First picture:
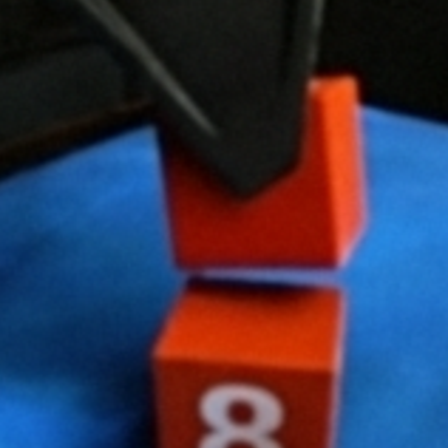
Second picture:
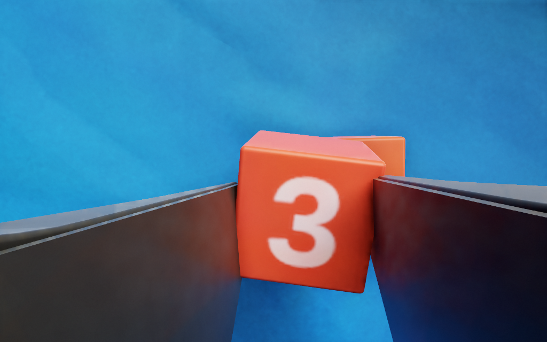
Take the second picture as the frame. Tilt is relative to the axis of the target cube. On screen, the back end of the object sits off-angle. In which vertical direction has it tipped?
Down
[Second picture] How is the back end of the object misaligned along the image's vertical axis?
Tilted down
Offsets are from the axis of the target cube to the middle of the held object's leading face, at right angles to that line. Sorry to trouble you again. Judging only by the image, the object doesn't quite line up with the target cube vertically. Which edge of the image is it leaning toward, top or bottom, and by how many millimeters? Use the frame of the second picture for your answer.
Top, 1.1 mm
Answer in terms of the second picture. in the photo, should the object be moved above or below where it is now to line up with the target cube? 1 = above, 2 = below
2
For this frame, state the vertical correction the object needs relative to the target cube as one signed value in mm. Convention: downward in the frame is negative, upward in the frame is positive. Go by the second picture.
-1.1 mm
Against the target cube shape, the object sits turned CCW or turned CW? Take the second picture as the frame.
CW
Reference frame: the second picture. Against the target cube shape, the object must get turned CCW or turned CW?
CCW
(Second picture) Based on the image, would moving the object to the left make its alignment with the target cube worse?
Yes
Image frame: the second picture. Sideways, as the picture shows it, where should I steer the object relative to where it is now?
Further right
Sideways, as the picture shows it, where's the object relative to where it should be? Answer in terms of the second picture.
Too far left
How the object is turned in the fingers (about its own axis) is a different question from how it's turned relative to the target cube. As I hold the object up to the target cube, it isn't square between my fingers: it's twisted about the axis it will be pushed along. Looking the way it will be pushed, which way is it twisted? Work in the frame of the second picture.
Clockwise
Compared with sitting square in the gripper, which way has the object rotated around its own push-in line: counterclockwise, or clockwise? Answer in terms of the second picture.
It has rotated clockwise, by 10.5 degrees.
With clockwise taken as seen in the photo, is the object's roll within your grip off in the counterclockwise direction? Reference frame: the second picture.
No
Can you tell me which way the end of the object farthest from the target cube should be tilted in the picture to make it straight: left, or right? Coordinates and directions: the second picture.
Right
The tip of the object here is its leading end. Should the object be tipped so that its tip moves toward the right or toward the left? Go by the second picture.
Its tip should move toward the left.
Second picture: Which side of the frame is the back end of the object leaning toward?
Left
